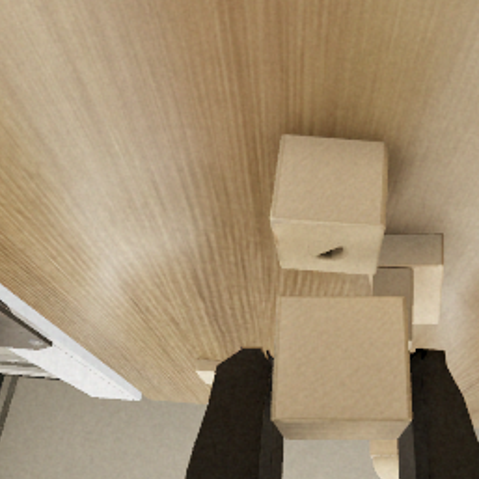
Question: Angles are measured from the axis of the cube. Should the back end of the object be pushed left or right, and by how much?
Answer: Left, 4.0°
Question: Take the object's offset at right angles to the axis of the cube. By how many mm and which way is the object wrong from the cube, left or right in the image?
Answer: 5.6 mm right
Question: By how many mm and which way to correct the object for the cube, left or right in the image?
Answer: 5.6 mm left
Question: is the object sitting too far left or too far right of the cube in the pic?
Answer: too far right
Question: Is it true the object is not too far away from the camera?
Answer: Yes
